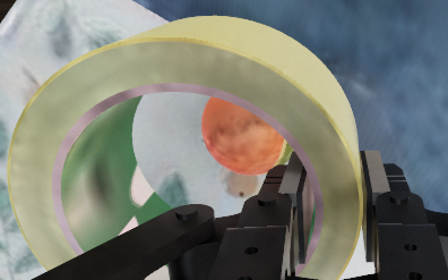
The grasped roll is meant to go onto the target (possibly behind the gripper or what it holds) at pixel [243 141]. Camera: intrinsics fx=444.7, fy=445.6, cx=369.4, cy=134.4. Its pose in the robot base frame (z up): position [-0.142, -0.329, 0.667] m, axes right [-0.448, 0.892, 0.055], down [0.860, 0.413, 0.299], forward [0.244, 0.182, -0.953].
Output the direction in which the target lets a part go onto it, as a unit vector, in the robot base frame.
[0.00, 0.00, -1.00]
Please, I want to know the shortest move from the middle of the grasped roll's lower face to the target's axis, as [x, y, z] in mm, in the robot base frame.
[2.6, 2.5, 0.0]
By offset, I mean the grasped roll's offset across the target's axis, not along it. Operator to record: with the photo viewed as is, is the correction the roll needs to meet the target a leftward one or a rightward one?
Rightward
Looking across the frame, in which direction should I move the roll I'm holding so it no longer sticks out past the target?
To the right.
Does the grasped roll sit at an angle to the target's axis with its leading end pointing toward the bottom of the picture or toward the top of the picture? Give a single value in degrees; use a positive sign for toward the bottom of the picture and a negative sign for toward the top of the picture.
-4
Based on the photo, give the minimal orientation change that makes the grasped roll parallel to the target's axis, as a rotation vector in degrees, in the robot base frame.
[2, -4, 0]
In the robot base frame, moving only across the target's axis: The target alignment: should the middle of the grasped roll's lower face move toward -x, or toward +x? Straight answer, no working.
+x
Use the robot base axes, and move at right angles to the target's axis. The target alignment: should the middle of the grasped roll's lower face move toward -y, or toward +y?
+y
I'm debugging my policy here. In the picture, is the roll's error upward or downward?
Upward
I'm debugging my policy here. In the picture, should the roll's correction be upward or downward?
Downward
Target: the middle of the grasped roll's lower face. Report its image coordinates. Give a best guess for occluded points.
(228, 148)
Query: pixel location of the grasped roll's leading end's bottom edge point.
(242, 256)
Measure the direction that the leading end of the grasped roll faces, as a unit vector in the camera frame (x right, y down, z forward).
[-0.06, -0.37, 0.93]
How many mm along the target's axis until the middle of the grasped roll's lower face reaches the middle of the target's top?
19.9 mm
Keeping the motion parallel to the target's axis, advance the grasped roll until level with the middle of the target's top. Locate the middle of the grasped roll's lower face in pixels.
(239, 134)
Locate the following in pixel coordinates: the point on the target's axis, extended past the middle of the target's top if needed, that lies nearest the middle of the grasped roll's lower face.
(232, 156)
